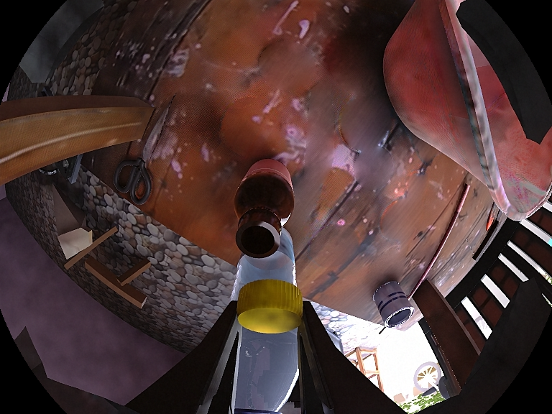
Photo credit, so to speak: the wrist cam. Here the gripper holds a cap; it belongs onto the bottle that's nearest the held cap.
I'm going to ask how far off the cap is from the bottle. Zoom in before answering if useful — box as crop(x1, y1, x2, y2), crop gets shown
crop(200, 170, 350, 320)
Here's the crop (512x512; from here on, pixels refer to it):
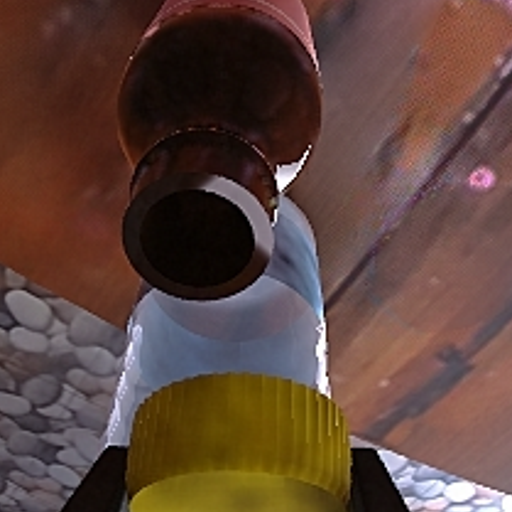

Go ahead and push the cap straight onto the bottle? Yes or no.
No. Tilt the cap's back end 10° toward the camera, pivoting on its leading end. Shift the cap 10 mm left and 15 mm toward the camera. Then slide it straight on.

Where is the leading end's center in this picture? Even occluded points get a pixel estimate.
(240, 434)

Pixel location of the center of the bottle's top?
(196, 240)

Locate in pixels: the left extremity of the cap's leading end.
(132, 424)

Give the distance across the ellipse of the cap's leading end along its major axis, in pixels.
215 px

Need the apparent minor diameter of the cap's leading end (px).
111 px

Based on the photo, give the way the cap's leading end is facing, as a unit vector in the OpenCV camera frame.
[0.01, -0.54, 0.84]

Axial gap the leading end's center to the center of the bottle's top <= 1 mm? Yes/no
No

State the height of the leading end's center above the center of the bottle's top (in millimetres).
27 mm

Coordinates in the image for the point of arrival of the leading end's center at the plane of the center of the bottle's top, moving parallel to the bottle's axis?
(246, 317)

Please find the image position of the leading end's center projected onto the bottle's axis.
(177, 352)
